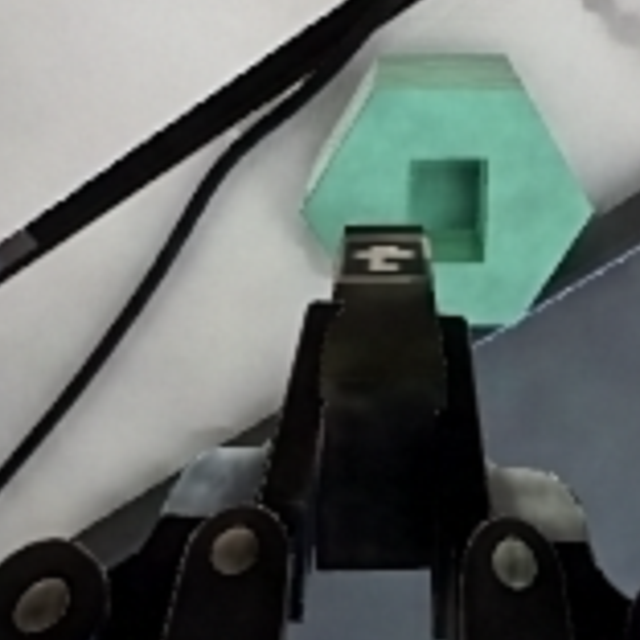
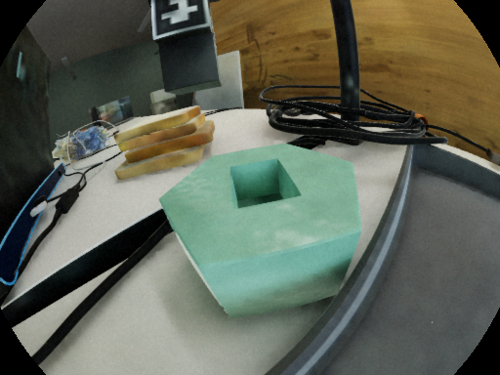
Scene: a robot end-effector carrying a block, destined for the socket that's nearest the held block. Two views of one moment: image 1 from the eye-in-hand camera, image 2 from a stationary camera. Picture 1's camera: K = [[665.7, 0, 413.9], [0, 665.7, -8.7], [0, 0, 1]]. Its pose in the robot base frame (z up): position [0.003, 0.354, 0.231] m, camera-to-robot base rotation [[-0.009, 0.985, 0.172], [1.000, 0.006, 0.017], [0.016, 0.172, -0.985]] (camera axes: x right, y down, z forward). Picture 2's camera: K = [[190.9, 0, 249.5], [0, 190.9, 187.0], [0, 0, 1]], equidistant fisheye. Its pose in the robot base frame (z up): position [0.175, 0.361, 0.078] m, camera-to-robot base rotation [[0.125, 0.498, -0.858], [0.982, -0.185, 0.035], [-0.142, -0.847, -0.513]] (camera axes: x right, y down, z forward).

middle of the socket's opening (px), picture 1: (447, 211)
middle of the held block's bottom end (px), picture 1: (383, 263)
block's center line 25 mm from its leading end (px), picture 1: (382, 319)
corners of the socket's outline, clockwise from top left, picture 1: (408, 158), (488, 158), (485, 263), (407, 264)
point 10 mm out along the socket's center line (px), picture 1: (449, 228)
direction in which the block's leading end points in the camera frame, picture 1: [-0.04, -0.06, 1.00]
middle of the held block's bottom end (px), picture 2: (196, 88)
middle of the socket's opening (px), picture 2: (259, 178)
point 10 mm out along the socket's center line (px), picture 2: (256, 156)
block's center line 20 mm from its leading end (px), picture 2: (189, 42)
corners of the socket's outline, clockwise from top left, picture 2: (229, 167), (277, 158), (302, 195), (233, 209)
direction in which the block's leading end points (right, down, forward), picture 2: [0.13, 0.90, 0.41]
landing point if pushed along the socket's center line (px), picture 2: (216, 178)
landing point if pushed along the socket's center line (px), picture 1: (387, 188)
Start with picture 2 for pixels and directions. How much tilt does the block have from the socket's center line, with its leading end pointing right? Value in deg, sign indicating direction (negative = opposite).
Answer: -1
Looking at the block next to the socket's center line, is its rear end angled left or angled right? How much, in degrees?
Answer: 1° right
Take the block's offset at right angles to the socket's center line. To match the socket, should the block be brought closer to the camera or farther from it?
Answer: Closer
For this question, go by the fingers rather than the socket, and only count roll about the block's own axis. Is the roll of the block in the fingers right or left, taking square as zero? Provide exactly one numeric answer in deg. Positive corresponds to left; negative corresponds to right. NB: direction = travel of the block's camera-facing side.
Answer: -3
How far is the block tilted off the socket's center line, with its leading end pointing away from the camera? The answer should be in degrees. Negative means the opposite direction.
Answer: -6
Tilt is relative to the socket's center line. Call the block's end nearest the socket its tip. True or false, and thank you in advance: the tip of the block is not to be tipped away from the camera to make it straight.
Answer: False
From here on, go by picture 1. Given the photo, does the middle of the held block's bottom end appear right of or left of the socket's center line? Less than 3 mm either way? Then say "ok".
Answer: left
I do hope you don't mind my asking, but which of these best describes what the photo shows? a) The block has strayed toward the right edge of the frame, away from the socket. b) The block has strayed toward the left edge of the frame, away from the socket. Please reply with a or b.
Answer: b
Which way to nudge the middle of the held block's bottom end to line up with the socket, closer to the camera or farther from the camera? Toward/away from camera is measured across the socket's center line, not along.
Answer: farther
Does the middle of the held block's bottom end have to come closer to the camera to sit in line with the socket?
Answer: no
